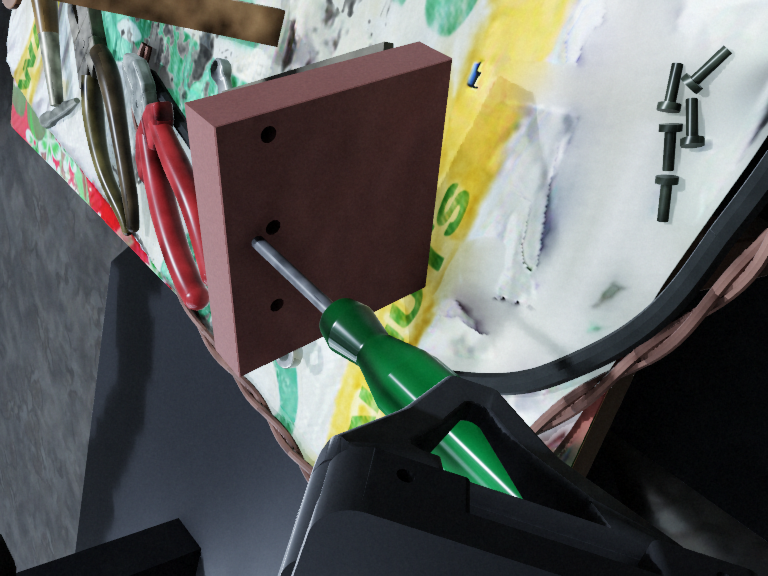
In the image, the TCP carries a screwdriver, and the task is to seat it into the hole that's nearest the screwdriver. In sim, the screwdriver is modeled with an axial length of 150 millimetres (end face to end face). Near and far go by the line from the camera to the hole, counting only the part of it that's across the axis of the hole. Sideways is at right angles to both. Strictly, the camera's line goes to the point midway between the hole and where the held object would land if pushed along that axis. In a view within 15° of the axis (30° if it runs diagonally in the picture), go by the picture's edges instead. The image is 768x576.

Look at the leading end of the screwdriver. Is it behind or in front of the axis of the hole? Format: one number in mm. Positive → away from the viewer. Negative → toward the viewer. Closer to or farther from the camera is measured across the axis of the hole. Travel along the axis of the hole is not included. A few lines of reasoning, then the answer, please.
Leading end at (256, 241), hole at (273, 227)
Gap along the axis ≈ 1.4 mm
Pushed straight in, it lands at (254, 239)
Its miss has a component of 5.4 px toward the viewer
Scale that way ≈ 1.99 px/mm
Offset = 5.4 / 1.99 = 2.7 mm
Answer: -2.7
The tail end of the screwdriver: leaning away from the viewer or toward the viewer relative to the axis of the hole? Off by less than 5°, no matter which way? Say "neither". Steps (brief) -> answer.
If it were straight, the screwdriver would be seen about 45° from end-on
It's seen about 44° from end-on
Its tail end leans 45 - 44 = 1° toward the viewer, so its leading end points away from the viewer
Answer: neither
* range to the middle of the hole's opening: 27.2 cm
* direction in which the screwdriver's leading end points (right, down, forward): [-0.62, -0.52, 0.59]
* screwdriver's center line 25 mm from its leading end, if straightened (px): (295, 277)
